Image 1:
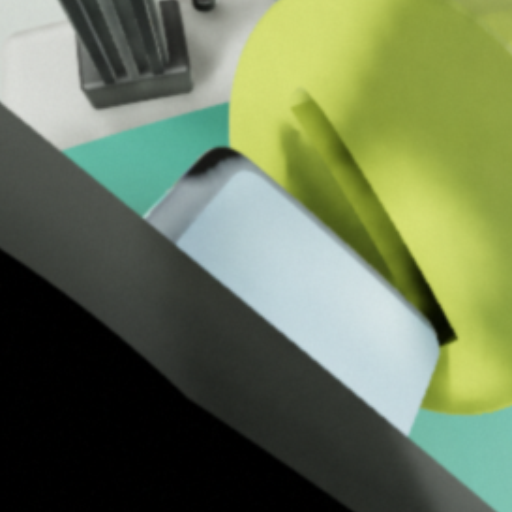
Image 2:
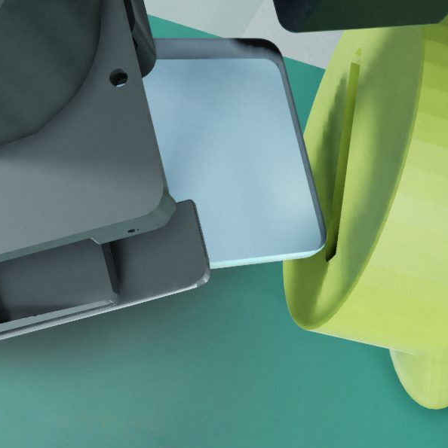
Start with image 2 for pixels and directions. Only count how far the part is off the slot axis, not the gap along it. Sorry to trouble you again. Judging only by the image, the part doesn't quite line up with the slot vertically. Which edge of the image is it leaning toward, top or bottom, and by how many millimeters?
Bottom, 1.7 mm

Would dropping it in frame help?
No

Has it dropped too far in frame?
Yes

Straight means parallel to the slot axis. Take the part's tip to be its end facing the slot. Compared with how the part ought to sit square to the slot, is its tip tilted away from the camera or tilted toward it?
Away from the camera

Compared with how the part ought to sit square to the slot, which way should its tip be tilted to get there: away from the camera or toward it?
Toward it

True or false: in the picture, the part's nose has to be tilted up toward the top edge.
False

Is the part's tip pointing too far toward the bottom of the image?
No
